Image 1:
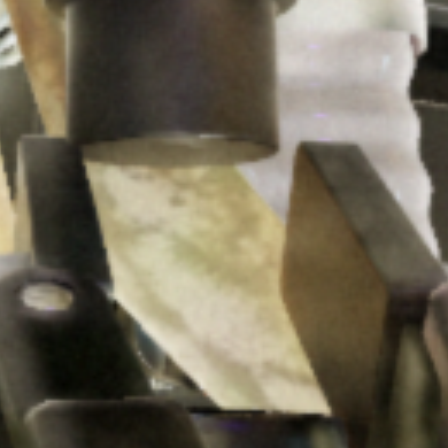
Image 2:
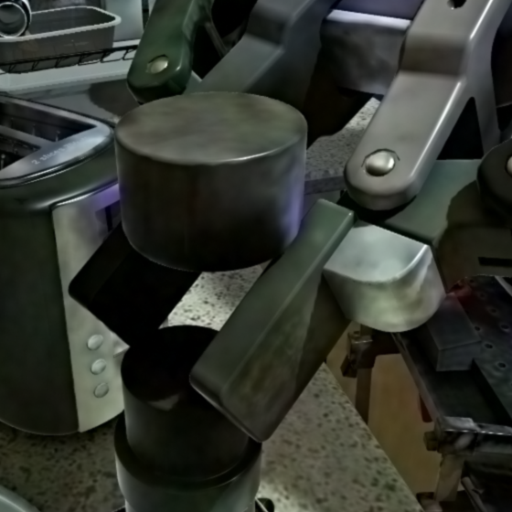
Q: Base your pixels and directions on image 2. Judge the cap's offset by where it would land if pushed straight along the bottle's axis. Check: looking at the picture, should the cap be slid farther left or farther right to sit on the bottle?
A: Farther left
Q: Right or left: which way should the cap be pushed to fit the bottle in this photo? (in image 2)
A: It should be pushed to the left.
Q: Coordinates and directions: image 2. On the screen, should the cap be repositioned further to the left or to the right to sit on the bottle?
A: It should be repositioned further to the left.
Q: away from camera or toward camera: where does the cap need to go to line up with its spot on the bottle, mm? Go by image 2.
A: toward camera, 2.0 mm
